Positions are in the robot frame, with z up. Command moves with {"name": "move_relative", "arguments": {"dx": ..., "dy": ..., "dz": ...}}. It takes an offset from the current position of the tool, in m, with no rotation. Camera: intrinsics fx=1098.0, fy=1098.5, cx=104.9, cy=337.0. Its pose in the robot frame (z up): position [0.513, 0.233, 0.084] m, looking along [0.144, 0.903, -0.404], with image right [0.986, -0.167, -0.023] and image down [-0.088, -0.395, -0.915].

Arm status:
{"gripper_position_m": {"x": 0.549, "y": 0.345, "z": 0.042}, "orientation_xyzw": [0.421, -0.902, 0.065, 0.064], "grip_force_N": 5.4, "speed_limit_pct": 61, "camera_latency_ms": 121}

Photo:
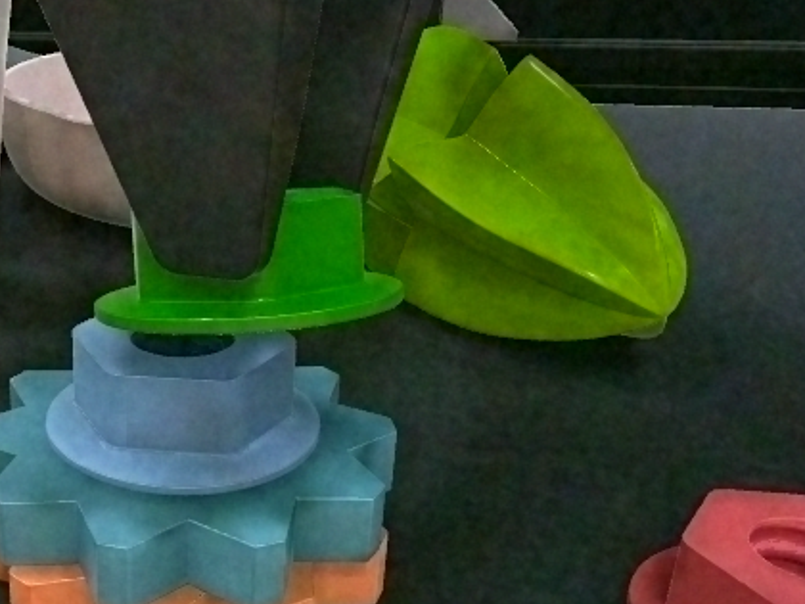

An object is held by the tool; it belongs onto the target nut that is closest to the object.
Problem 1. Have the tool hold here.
{"name": "move_relative", "arguments": {"dx": 0.000, "dy": 0.000, "dz": 0.000}}
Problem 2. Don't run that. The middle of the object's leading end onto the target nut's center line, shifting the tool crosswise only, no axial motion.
{"name": "move_relative", "arguments": {"dx": -0.005, "dy": 0.008, "dz": 0.000}}
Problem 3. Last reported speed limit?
61%
